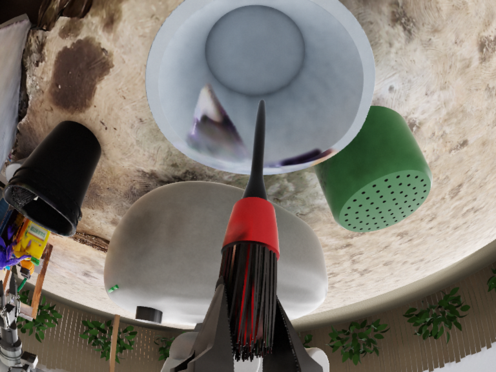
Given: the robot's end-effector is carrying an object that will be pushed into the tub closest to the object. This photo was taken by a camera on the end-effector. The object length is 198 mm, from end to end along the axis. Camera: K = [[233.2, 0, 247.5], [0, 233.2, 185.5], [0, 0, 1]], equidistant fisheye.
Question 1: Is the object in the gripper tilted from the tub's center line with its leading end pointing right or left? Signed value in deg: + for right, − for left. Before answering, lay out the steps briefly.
Leading end at [262, 100]
50 mm back along its center line: [260, 127]
If it were straight, that would be at [266, 132]
The difference has a component of 5.6 px left
At about 1.33 px/mm, that's 5.6 / 1.33 = 4.2 mm
Its tail end leans asin(4.2 / 50) = 5° that way, so its leading end points right
=> 5
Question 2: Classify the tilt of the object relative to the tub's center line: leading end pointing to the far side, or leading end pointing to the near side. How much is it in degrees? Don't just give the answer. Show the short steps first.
If it were straight, the object would be seen about 29° from end-on
It's seen about 23° from end-on
Its tail end leans 29 - 23 = 6° to the near side, so its leading end points to the far side
=> far side, 6 deg
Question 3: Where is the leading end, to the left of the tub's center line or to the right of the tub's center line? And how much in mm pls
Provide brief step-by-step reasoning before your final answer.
Leading end at [262, 100], tub at [263, 96]
Gap along the axis ≈ 9.7 mm
Pushed straight in, it lands at [261, 95]
Its miss has a component of 1.5 px left
Scale that way ≈ 1.04 px/mm
Offset = 1.5 / 1.04 = 1.4 mm
=> left, 1.4 mm
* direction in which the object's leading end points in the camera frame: [0.08, -0.70, 0.71]
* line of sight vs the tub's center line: 28 deg
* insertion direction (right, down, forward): [-0.02, -0.76, 0.64]
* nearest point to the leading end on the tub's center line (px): [263, 101]
